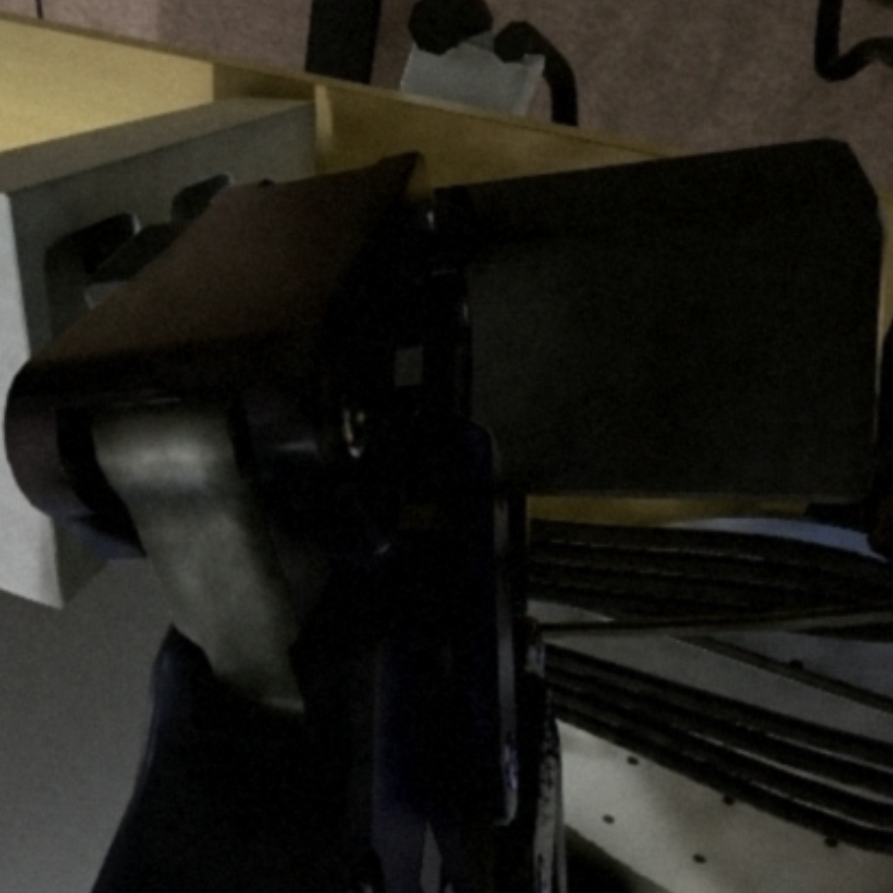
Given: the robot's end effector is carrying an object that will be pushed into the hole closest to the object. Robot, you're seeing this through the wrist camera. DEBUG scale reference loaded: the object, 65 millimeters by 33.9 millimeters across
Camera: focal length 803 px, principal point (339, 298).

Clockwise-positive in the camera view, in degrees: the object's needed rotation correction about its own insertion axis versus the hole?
12.0°
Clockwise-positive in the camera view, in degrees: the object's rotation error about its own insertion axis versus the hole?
-12.0°
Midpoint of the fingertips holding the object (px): (449, 342)
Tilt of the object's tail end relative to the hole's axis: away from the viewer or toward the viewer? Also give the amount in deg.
5.5° toward
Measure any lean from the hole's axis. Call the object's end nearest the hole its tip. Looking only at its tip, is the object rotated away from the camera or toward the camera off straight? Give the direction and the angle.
Away from the camera, 5.5°
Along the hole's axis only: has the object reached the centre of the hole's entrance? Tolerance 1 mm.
No
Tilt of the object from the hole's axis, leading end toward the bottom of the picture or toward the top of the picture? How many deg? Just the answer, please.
11.7° down
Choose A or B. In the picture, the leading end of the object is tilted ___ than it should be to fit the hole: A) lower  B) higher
A
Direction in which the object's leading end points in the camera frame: [-0.92, 0.07, 0.40]
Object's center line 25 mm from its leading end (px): (237, 352)
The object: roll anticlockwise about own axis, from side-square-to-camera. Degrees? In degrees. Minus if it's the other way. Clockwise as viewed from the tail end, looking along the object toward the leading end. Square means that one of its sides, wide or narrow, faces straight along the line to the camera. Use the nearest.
+33.5
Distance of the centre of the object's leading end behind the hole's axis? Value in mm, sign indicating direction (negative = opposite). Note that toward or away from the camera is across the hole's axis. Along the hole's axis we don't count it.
+4.7
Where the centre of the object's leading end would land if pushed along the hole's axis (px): (116, 348)
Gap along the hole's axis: 12.3 mm
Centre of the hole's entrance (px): (105, 349)
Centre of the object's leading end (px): (155, 356)
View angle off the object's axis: 53.5°
